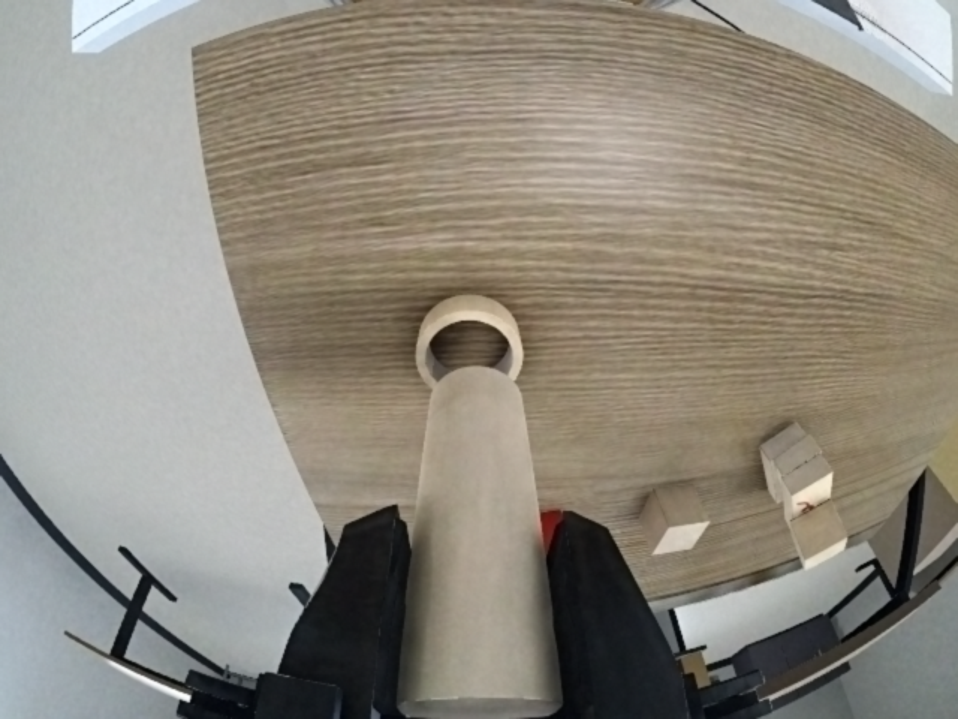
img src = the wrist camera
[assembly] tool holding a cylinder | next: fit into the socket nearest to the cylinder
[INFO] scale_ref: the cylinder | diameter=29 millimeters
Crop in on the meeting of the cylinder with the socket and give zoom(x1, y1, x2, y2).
zoom(190, 169, 740, 719)
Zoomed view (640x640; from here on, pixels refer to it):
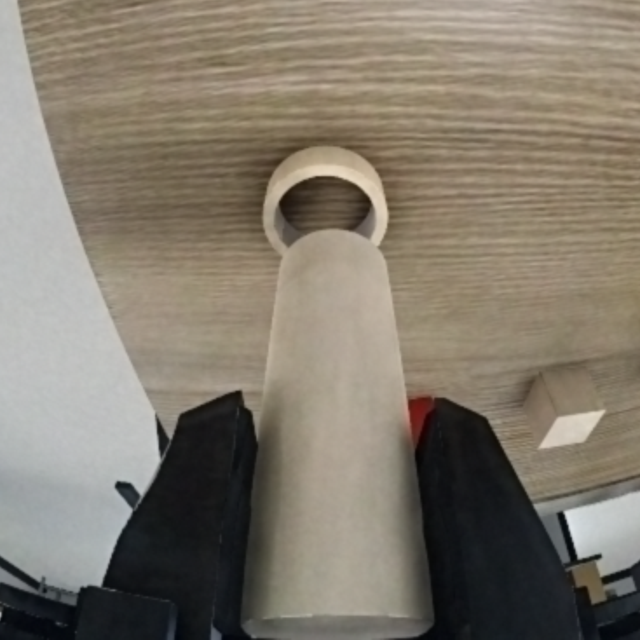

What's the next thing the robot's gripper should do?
Move the cylinder 2 mm to the left and 2 mm away from the viewer. Then slide it straight in.
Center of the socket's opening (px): (325, 221)
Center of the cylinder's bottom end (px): (333, 274)
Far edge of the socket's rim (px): (326, 262)
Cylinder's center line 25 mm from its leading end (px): (333, 339)
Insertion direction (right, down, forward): [-0.03, -0.53, 0.84]
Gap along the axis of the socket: 30 mm
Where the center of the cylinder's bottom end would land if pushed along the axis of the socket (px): (331, 216)
